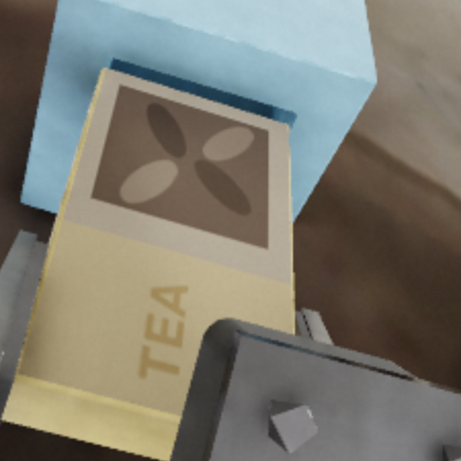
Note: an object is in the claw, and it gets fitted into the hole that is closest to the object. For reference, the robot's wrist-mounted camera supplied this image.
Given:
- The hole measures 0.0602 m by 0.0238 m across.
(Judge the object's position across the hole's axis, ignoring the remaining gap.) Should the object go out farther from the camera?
Yes

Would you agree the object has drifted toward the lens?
Yes

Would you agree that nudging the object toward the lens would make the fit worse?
Yes

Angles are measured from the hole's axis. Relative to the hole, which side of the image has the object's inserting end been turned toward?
Left

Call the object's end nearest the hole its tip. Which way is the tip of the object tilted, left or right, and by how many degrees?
Left, 2 degrees

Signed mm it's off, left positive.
1.6 mm

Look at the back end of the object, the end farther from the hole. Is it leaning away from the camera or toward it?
Away

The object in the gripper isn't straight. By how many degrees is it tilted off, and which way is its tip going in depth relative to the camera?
3°, tip toward the camera

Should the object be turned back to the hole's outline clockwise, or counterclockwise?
counterclockwise

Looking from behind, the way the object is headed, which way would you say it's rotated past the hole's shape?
Clockwise.
